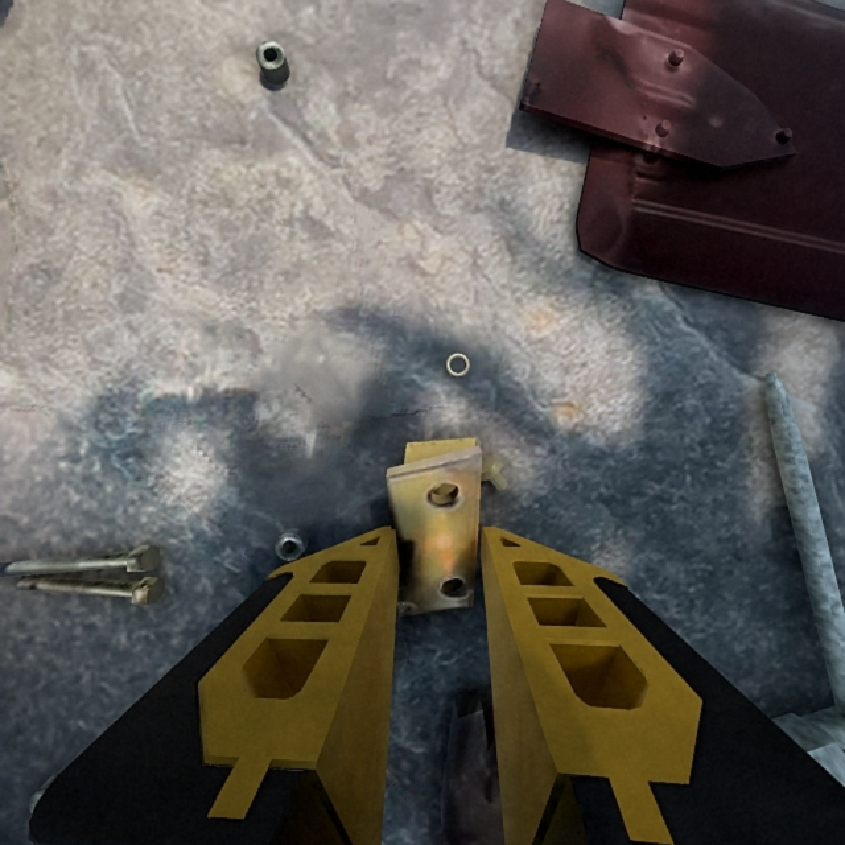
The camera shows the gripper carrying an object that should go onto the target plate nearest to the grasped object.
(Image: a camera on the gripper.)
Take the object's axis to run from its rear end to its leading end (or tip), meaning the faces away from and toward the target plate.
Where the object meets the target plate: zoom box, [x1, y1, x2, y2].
[240, 380, 590, 730]
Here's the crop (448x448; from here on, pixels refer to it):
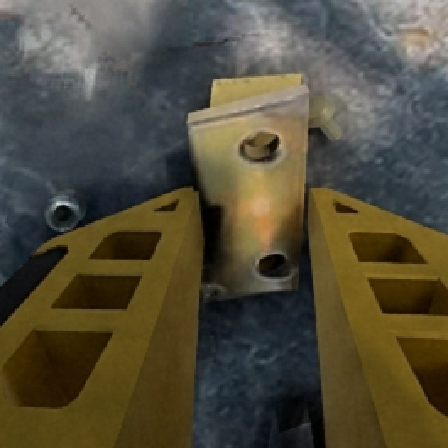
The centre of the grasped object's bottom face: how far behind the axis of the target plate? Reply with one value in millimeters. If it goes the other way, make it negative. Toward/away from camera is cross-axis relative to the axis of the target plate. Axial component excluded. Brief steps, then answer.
Leading end at (247, 203), target plate at (243, 182)
Gap along the axis ≈ 15.3 mm
Pushed straight on, it lands at (243, 181)
Its miss has a component of 1.4 px toward the viewer
Scale that way ≈ 3.3 px/mm
Offset = 1.4 / 3.3 = 0.4 mm
=> -0.4
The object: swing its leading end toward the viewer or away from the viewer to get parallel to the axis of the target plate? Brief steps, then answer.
If it were straight, the object would be seen about 24° from end-on
It's seen about 48° from end-on
Its rear end leans 48 - 24 = 24° away from the viewer, so its leading end points toward the viewer
=> away
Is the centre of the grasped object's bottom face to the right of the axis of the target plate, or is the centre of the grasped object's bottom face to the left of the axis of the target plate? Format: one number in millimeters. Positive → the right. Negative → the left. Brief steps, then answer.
Leading end at (247, 203), target plate at (243, 182)
Gap along the axis ≈ 15.3 mm
Pushed straight on, it lands at (243, 181)
Its miss has a component of 0.1 px to the left
Scale that way ≈ 3.32 px/mm
Offset = 0.1 / 3.32 = 0.0 mm
=> 0.0
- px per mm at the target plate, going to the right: 3.3
